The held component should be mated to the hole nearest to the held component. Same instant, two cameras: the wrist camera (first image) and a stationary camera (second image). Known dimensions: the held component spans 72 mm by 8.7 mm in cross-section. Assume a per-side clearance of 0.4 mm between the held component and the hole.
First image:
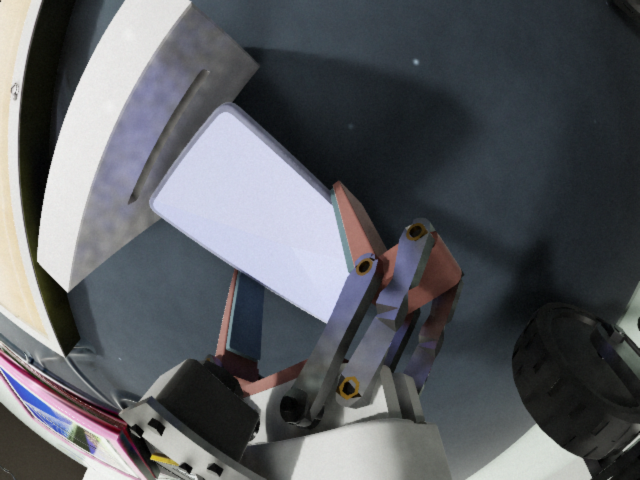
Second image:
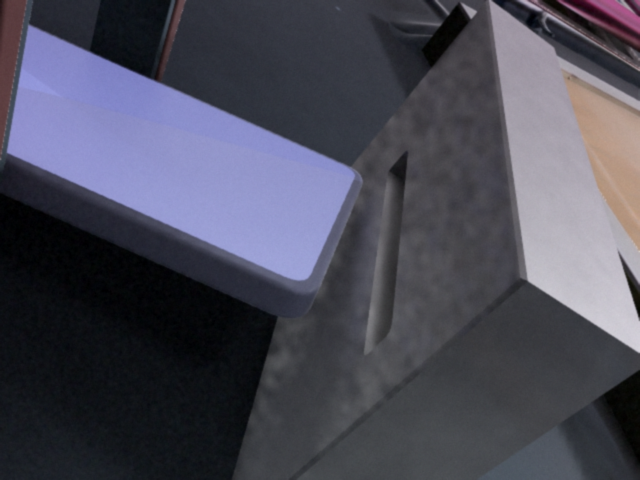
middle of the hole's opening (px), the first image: (162, 140)
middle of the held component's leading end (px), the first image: (180, 154)
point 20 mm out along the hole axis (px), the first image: (194, 165)
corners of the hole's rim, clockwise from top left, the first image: (202, 68), (210, 72), (136, 200), (126, 205)
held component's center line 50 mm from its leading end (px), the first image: (255, 214)
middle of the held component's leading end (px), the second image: (339, 238)
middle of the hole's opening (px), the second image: (389, 236)
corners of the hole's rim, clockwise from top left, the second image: (408, 147), (391, 331), (363, 358), (387, 171)
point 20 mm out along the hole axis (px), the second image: (318, 192)
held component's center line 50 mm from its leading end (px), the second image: (154, 155)
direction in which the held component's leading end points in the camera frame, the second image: [0.91, 0.41, -0.01]
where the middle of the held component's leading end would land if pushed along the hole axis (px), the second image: (365, 253)
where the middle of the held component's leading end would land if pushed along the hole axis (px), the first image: (169, 146)
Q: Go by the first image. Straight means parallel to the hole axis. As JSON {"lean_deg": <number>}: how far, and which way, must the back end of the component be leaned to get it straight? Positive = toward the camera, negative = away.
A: {"lean_deg": 15}
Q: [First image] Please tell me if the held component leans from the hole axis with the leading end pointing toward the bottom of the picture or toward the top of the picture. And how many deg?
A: up, 1°
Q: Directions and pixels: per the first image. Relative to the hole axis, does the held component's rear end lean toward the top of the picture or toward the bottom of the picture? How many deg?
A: down, 1°
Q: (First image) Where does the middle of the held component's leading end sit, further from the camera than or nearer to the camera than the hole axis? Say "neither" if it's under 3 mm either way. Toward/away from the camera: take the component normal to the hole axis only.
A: further
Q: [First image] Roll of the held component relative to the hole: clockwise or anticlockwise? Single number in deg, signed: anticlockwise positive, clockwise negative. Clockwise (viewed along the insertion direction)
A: 7
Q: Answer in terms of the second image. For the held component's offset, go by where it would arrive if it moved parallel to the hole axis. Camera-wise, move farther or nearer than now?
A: Nearer
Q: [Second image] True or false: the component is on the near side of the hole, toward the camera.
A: False
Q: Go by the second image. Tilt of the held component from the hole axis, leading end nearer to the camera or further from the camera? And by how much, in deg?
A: nearer, 13°
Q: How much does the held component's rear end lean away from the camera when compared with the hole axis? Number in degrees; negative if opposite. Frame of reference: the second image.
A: 13
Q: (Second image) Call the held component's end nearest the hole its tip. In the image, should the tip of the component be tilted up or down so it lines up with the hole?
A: down
